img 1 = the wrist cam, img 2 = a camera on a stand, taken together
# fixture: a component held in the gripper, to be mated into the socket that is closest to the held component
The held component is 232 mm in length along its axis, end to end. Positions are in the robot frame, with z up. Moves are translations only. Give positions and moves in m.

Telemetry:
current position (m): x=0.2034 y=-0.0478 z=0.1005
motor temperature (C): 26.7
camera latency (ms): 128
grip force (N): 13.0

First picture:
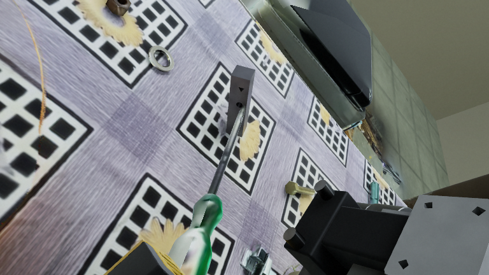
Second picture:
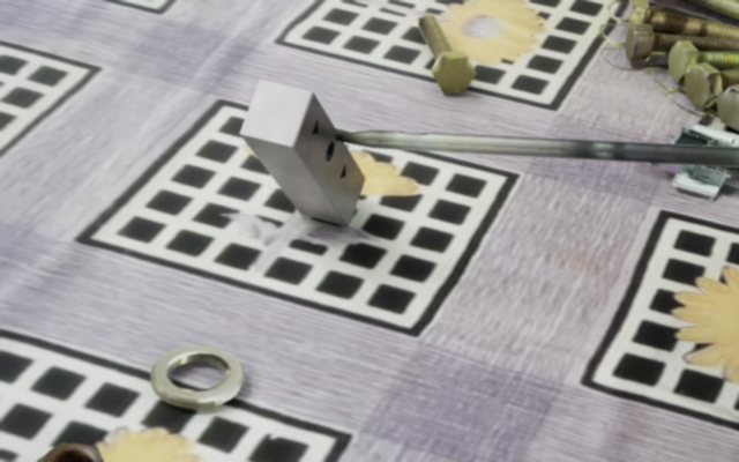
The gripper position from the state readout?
x=0.2034 y=-0.0478 z=0.1005
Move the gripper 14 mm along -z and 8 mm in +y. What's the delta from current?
x=0.0000 y=0.0080 z=-0.0140
